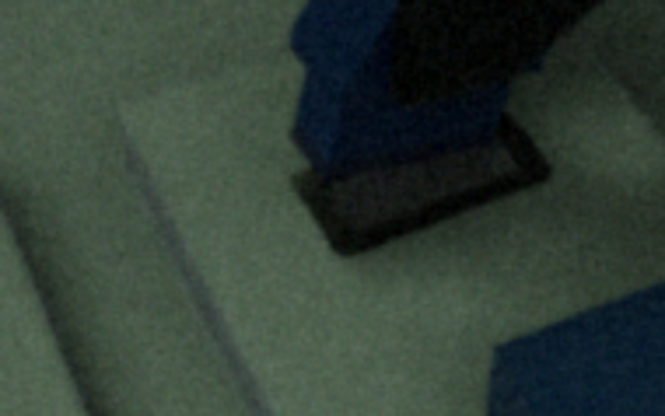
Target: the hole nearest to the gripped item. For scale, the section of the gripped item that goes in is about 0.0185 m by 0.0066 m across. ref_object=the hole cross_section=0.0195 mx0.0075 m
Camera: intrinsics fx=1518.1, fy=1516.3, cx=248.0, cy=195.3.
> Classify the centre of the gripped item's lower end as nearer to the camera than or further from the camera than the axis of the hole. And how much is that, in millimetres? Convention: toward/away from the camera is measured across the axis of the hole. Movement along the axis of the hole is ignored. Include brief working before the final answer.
Bottom at (392, 141), hole at (422, 176)
Gap along the axis ≈ 13.3 mm
Pushed straight in, it lands at (393, 231)
Its miss has a component of 55.9 px nearer to the camera
Scale that way ≈ 7.55 px/mm
Offset = 55.9 / 7.55 = 7.4 mm
Answer: 7.4 mm nearer
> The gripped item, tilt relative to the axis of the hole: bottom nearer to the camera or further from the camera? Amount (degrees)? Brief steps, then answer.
If it were straight, the gripped item would be seen about 43° from end-on
It's seen about 53° from end-on
Its top leans 53 - 43 = 10° further from the camera, so its bottom points nearer to the camera
Answer: 10° nearer
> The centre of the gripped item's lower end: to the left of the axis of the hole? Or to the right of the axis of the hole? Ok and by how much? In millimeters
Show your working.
Bottom at (392, 141), hole at (422, 176)
Gap along the axis ≈ 13.3 mm
Pushed straight in, it lands at (393, 231)
Its miss has a component of 28.8 px to the left
Scale that way ≈ 9.98 px/mm
Offset = 28.8 / 9.98 = 2.9 mm
Answer: 2.9 mm left
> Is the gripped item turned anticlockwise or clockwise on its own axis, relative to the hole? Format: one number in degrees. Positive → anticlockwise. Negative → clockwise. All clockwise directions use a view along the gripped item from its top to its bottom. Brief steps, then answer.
Across its bottom, its midline runs from (306, 159) to (473, 124)
Matched to the hole, that would run from (303, 154) to (477, 128)
So it's rolled about 4° anticlockwise
Answer: 4
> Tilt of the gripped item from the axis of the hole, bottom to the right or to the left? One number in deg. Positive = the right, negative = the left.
-13
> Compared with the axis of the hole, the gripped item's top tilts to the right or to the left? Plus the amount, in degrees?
13° right
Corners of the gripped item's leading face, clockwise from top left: (289, 136), (455, 103), (492, 145), (323, 182)
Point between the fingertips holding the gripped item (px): (421, 46)
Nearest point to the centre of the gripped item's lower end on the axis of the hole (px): (423, 84)
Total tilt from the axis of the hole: 16°
